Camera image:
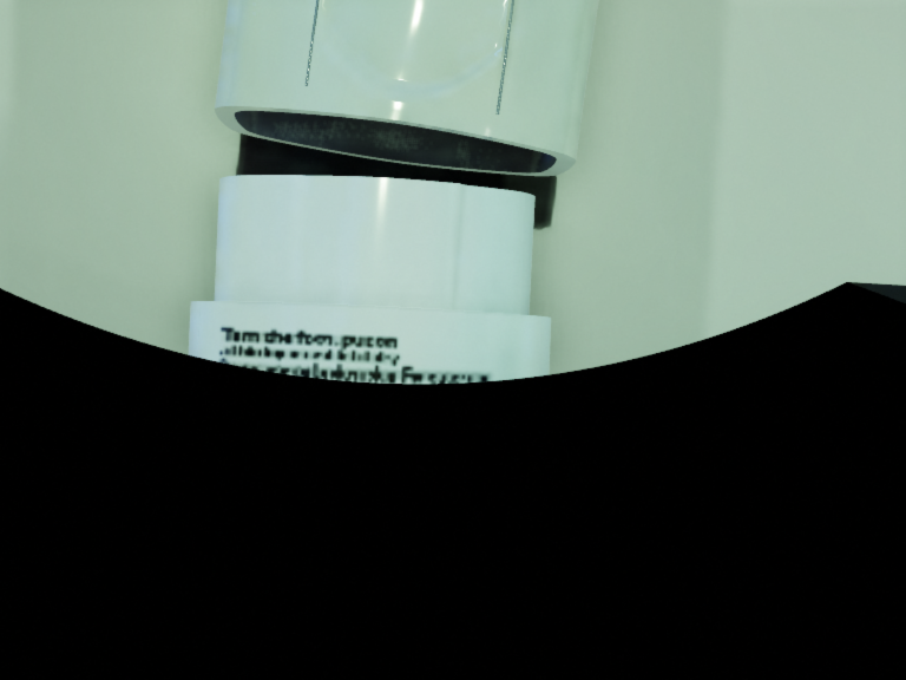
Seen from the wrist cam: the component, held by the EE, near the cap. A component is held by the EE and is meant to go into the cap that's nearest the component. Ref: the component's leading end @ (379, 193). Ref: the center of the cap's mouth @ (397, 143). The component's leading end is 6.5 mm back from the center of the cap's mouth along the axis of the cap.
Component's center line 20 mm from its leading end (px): (372, 348)
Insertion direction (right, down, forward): [0.13, -0.99, -0.01]
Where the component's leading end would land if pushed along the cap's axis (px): (385, 144)
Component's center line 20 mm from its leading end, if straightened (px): (360, 347)

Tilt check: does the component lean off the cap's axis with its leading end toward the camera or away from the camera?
Away

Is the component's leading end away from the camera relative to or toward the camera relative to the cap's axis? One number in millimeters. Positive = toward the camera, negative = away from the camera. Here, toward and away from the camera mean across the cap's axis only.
-1.8

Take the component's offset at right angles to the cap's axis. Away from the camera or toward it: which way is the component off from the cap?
away

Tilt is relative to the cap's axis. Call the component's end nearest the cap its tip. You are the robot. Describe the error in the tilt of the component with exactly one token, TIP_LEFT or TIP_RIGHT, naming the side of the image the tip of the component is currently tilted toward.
TIP_LEFT

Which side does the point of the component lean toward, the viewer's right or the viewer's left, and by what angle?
The viewer's left, 5°
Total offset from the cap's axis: 2.4 mm
